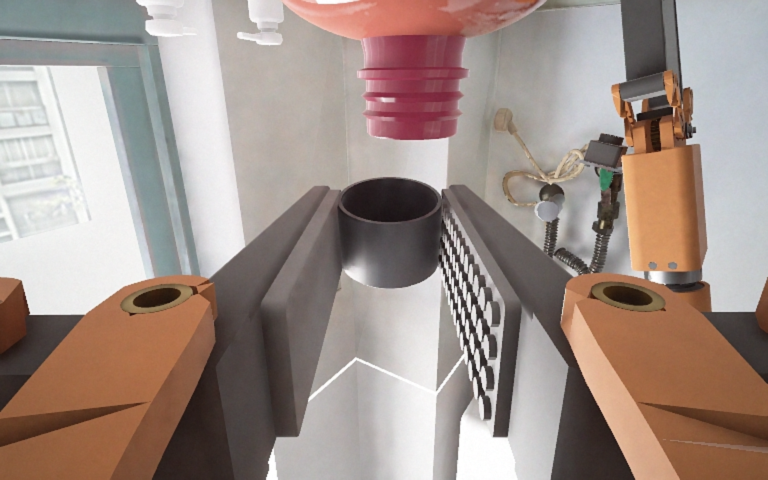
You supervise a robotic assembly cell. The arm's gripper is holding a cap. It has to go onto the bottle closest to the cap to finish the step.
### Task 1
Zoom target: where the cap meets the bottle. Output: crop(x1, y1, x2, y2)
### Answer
crop(240, 90, 520, 370)
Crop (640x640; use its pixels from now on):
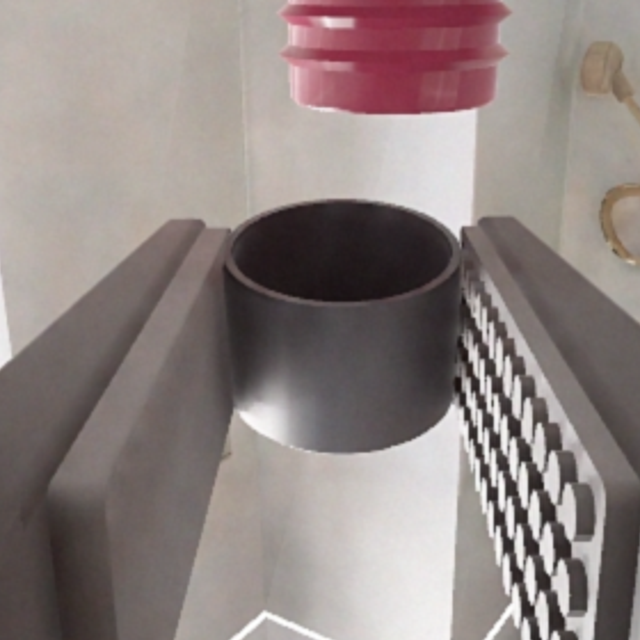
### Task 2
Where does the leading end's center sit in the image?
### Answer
(342, 247)
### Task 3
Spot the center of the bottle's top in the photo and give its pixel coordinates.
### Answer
(392, 100)
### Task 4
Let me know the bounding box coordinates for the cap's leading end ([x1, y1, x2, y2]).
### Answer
[219, 197, 465, 309]
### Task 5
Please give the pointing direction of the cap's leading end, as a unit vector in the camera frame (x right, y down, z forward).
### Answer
[0.00, -0.85, -0.53]
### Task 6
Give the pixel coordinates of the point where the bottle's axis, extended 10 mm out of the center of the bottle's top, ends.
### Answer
(391, 192)
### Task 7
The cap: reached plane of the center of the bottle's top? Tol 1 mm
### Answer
No
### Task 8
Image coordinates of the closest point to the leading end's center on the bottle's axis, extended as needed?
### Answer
(390, 230)
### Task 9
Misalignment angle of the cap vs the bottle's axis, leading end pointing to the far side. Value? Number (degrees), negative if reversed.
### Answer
-11
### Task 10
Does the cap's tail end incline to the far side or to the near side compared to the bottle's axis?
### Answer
Far side
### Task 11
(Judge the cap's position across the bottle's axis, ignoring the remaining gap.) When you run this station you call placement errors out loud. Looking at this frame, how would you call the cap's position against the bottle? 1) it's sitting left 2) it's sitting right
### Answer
1
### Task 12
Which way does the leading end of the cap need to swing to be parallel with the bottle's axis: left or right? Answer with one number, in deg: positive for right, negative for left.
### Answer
-1
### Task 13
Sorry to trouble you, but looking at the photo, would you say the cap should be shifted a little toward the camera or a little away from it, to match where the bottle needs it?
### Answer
away
